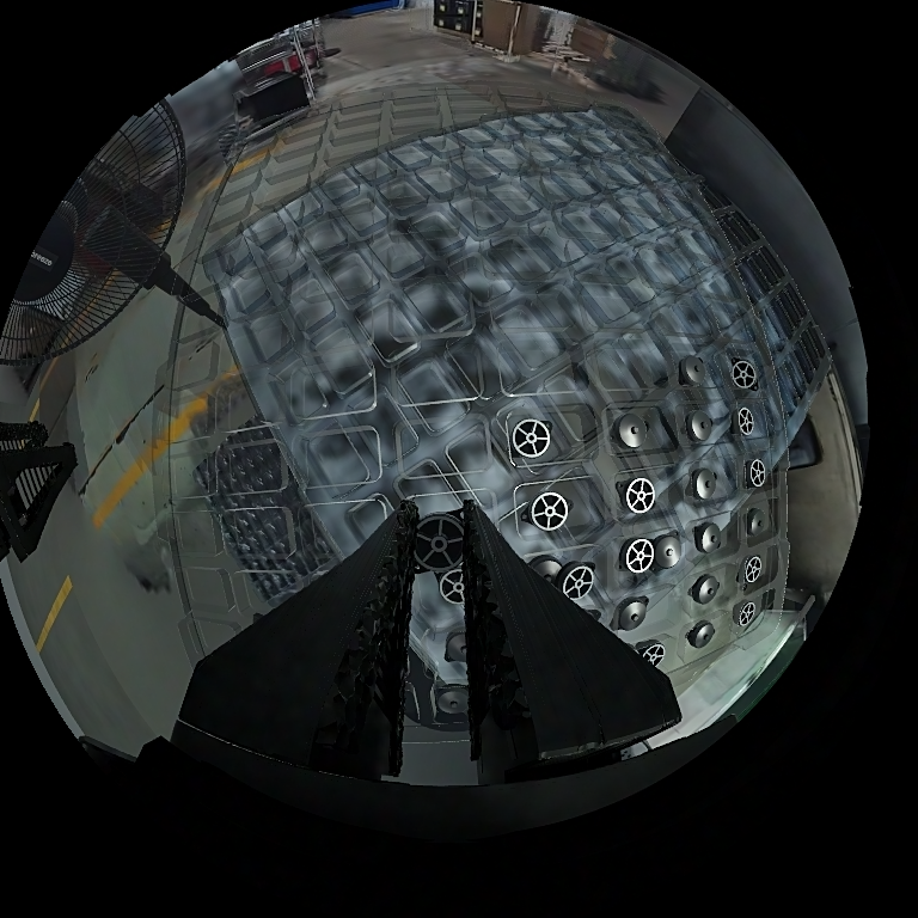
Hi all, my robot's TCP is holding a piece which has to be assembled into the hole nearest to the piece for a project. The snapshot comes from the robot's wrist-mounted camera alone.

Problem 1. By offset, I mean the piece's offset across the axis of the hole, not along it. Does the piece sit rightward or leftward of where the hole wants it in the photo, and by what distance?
Leftward, 3.6 mm
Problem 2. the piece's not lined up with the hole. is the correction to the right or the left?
to the right
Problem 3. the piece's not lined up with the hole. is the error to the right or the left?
to the left
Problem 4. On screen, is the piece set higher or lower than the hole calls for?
lower
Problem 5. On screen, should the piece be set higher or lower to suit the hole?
higher
